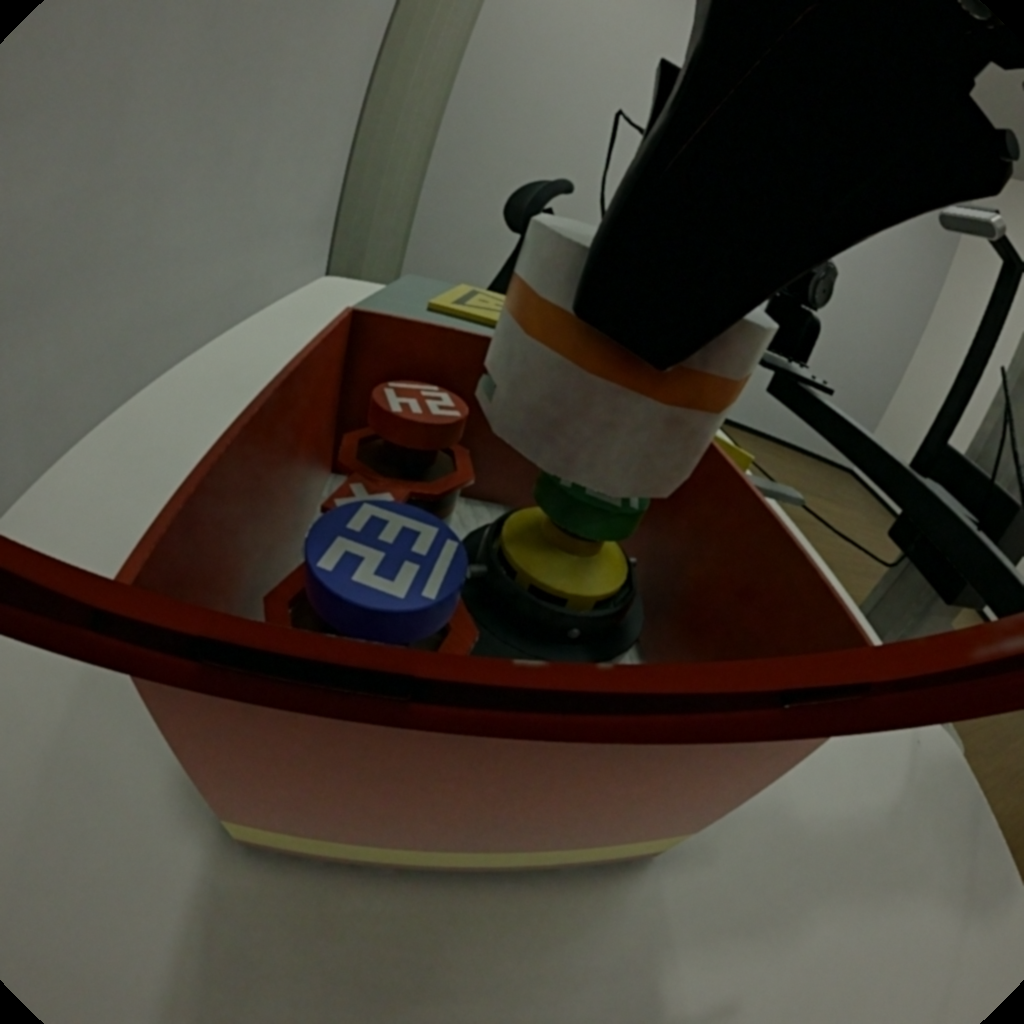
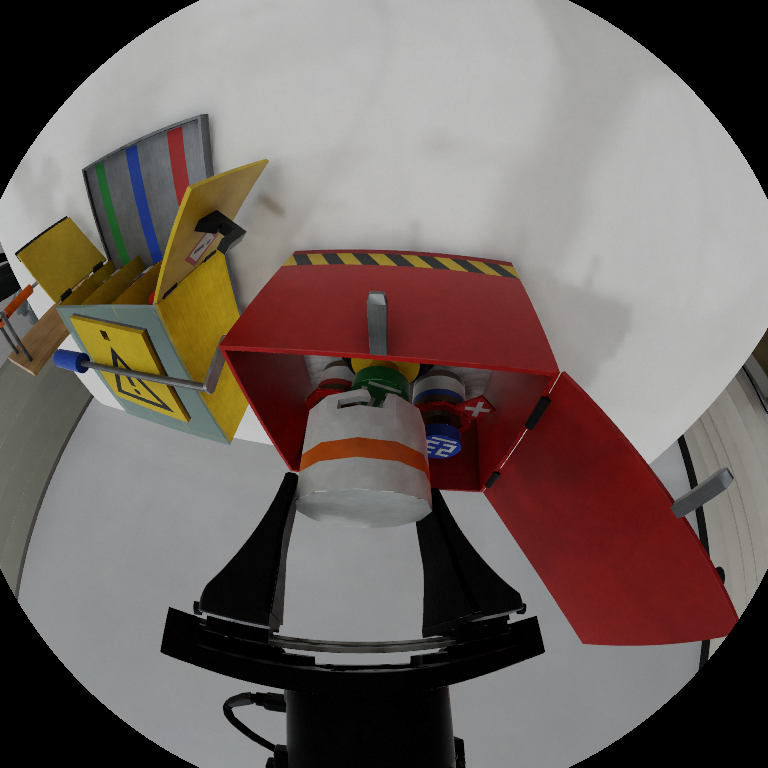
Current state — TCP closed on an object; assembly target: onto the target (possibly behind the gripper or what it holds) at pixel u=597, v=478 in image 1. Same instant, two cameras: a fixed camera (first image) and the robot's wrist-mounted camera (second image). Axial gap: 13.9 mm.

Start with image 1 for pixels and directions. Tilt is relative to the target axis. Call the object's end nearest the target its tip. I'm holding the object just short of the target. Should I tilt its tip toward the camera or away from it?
Toward the camera.
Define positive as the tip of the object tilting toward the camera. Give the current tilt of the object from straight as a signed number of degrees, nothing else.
-7
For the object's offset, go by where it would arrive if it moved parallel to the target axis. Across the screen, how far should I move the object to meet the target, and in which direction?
8.9 mm to the right
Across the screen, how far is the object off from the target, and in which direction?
8.9 mm to the left
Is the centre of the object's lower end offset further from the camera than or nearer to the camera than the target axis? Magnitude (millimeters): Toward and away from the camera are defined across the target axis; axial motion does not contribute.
further, 2.0 mm
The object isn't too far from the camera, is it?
Yes, it is.
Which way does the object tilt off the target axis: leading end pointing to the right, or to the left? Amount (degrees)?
left, 3°
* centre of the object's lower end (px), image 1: (587, 421)
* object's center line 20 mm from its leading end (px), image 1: (615, 359)
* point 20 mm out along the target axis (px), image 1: (624, 416)
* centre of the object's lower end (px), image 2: (365, 426)
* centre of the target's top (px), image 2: (378, 399)
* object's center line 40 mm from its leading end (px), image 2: (363, 496)
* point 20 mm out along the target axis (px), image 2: (373, 430)
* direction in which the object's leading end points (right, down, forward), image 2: [-0.01, -0.75, 0.66]
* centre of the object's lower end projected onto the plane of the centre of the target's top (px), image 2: (369, 406)
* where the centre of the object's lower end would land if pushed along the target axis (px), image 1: (570, 463)
